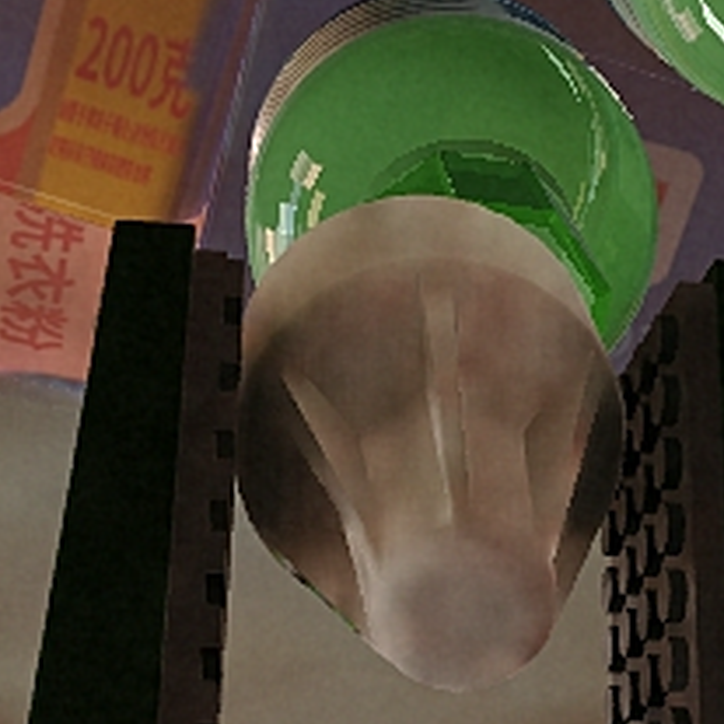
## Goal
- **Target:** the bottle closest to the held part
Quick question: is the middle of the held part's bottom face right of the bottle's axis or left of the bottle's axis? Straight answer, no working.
Left

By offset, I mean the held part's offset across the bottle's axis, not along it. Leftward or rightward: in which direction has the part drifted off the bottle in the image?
Leftward

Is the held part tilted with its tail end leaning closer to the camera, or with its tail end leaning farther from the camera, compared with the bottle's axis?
Closer

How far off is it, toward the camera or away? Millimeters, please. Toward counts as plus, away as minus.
+2 mm

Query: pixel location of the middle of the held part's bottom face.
(415, 371)

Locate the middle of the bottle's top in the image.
(483, 321)

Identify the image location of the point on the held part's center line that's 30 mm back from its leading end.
(449, 542)

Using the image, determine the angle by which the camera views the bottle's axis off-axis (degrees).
20°

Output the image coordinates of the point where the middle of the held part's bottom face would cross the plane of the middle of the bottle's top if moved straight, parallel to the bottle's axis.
(404, 315)

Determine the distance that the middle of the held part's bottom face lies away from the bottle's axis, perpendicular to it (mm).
7 mm
